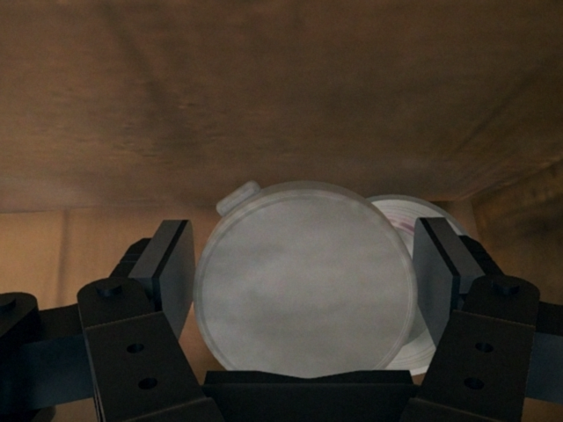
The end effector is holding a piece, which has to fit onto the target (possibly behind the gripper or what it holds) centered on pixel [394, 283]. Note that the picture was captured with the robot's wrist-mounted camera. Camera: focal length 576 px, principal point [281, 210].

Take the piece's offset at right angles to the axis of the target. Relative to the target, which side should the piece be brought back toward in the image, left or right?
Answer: Right
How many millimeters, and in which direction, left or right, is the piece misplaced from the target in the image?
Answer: 25.4 mm, left
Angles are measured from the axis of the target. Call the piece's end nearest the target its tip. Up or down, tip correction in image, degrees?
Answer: Down 23°
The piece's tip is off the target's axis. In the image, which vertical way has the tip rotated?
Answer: Up
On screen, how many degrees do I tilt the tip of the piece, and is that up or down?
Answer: 23°, down
